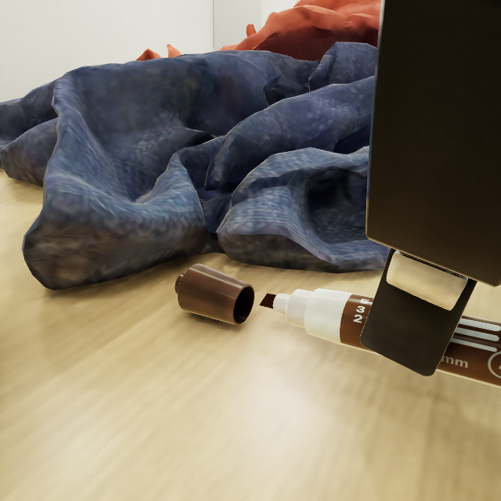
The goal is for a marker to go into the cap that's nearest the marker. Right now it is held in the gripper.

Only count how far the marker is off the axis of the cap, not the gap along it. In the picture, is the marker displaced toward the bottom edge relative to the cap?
No
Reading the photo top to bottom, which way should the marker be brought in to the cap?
Toward the bottom
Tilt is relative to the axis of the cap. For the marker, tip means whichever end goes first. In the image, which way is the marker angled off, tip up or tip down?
Tip down
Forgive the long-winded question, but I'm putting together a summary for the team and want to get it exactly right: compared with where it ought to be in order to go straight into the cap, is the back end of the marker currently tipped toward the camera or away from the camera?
Toward
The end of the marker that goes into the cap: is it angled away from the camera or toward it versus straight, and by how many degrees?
Away from the camera, 4°
